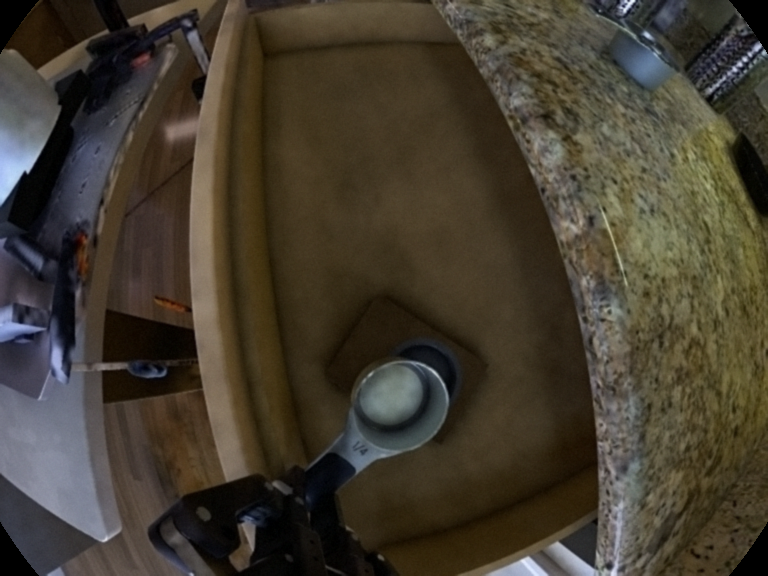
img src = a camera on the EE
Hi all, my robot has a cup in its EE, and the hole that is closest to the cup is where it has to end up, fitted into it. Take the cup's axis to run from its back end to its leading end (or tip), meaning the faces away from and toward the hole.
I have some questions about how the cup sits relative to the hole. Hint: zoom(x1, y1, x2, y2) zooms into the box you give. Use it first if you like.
zoom(250, 240, 500, 490)
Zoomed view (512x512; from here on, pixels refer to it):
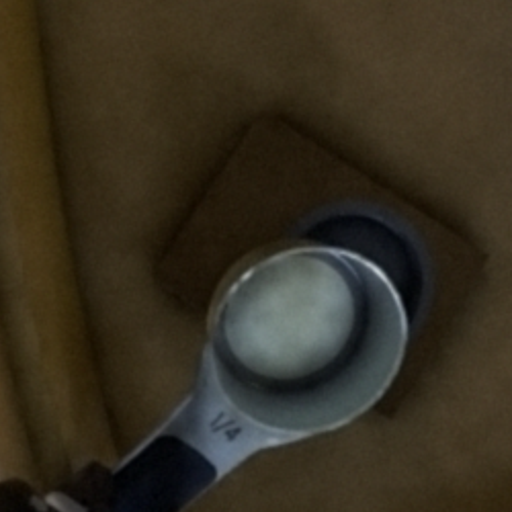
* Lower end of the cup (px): (290, 318)
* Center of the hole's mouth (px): (353, 284)
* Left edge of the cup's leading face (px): (207, 321)
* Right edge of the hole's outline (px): (422, 281)
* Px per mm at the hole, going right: 2.5
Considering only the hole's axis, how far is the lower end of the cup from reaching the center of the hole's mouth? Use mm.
Hard to tell from nearly end-on: roughly 19 to 46 mm. A side view would settle it.
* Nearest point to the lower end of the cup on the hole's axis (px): (379, 293)
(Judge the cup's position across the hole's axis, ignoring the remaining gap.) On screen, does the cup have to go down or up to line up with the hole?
Up
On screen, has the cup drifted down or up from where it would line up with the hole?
Down
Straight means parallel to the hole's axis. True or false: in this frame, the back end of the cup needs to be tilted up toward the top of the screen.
True
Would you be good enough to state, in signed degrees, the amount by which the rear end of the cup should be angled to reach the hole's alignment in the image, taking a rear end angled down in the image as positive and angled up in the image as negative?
-11°
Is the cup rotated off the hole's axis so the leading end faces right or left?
Left
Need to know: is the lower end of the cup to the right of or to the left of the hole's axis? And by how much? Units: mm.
Left, 30 mm
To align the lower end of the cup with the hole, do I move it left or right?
Right
